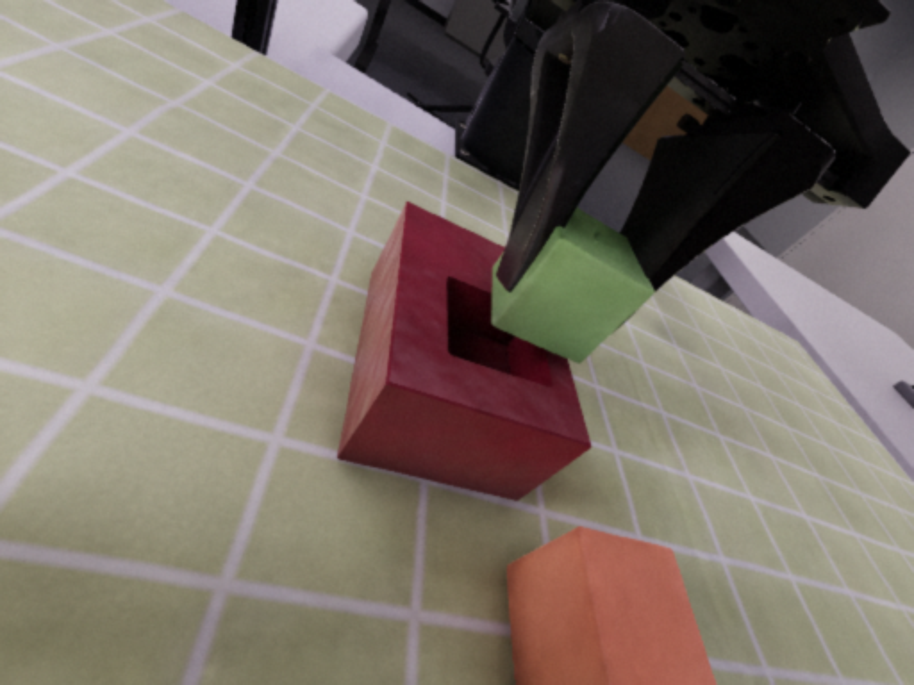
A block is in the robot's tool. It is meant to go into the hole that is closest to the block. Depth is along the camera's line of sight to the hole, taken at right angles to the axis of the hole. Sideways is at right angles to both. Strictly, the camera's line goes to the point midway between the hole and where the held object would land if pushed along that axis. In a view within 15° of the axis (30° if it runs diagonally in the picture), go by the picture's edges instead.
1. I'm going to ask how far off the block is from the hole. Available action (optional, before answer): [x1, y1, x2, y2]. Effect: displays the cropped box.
[400, 180, 700, 480]
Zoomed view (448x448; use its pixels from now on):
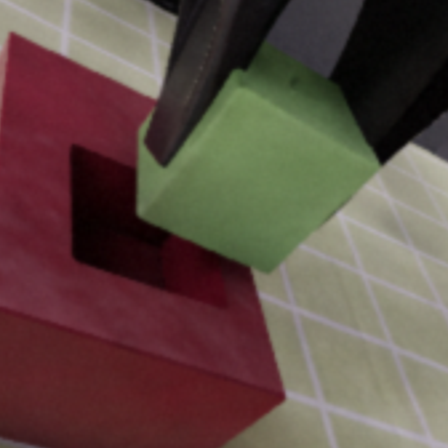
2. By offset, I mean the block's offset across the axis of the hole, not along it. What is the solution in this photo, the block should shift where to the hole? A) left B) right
A
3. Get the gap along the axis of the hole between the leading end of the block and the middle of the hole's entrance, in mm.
4.8
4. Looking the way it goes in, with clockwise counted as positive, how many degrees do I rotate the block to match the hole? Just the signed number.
-5.9
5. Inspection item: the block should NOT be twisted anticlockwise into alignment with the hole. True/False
False
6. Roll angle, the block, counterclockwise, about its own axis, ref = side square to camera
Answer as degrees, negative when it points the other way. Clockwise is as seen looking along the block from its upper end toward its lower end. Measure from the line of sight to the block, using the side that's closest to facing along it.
27.2
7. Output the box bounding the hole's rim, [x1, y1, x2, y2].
[69, 140, 232, 315]
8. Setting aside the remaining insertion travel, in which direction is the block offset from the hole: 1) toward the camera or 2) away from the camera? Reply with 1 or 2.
2
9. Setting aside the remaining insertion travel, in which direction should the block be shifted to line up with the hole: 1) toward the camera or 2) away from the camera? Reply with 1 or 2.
1
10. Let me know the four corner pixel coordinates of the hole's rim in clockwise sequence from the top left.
[69, 140], [204, 197], [232, 315], [71, 259]
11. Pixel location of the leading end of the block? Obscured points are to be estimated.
[201, 199]
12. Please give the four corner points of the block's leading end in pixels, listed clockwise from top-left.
[137, 126], [252, 185], [271, 279], [137, 216]
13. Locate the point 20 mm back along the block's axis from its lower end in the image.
[254, 137]
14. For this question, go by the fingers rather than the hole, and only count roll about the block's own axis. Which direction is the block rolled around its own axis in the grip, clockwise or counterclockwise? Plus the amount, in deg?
1.0° clockwise
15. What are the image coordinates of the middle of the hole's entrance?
[147, 224]
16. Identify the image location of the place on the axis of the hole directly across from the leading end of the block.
[159, 210]
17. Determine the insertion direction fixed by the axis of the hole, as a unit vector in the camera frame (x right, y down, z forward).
[-0.48, 0.63, 0.61]
